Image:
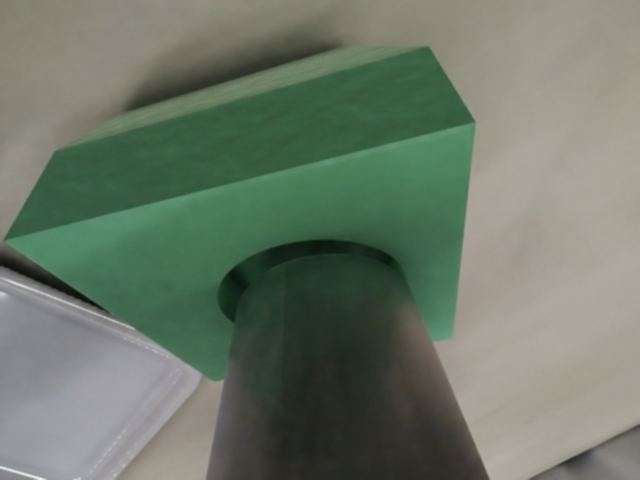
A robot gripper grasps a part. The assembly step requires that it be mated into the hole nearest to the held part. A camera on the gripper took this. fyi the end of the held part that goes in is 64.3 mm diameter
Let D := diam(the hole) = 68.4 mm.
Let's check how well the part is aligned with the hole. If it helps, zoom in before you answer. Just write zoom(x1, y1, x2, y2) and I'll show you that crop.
zoom(180, 140, 520, 480)
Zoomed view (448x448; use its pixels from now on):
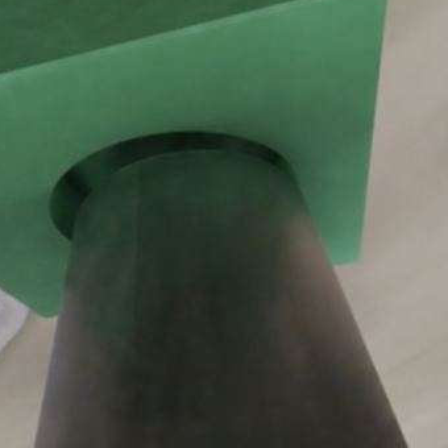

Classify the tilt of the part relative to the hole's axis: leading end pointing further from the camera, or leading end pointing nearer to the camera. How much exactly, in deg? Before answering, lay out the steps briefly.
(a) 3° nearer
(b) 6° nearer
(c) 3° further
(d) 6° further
If it were straight, the part would be seen about 61° from end-on
It's seen about 58° from end-on
Its tail end leans 61 - 58 = 3° nearer to the camera, so its leading end points further from the camera
Answer: c
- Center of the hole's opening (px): [176, 209]
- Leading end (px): [190, 218]
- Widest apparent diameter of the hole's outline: 250 px
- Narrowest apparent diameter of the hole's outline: 129 px
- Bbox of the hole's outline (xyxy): [49, 131, 299, 262]
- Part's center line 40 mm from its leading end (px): [207, 373]
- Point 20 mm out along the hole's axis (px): [182, 278]
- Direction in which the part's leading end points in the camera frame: [-0.08, -0.73, 0.68]
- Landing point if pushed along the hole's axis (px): [189, 208]
